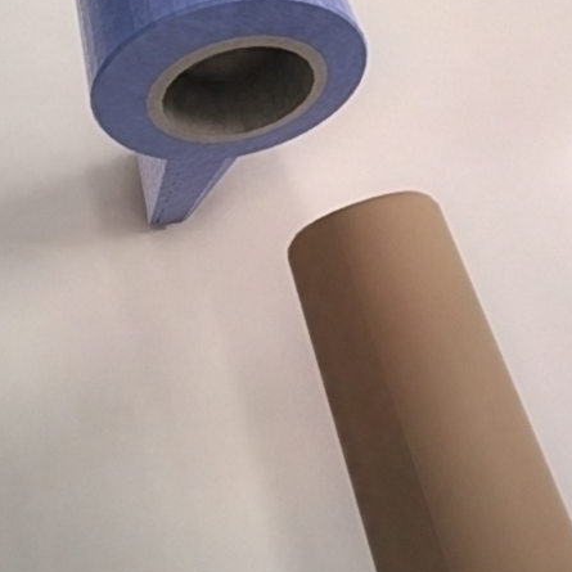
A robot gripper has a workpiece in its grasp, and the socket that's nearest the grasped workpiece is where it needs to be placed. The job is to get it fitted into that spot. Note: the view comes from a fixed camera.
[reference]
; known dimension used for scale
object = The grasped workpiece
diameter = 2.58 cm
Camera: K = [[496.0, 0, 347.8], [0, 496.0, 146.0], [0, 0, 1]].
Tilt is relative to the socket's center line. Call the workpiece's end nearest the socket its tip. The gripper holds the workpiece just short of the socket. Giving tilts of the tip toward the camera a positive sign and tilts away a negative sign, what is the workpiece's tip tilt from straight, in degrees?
+2°
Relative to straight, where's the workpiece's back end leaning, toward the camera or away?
It's leaning away from the camera.
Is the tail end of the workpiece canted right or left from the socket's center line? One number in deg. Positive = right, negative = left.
-1
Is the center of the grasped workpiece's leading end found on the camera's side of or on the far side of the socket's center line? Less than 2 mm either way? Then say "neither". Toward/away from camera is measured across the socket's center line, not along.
Far side
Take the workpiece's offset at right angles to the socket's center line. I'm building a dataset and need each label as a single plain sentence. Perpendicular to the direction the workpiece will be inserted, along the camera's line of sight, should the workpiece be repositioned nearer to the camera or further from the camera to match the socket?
It should be repositioned nearer to the camera.
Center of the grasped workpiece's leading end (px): (359, 218)
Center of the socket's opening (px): (242, 96)
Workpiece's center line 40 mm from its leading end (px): (455, 493)
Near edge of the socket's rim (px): (221, 51)
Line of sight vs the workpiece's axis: 77°
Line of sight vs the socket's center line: 57°
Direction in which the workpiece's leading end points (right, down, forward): [-0.32, -0.87, 0.37]
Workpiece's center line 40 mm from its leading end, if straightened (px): (459, 494)
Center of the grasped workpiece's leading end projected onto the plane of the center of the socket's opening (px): (310, 85)
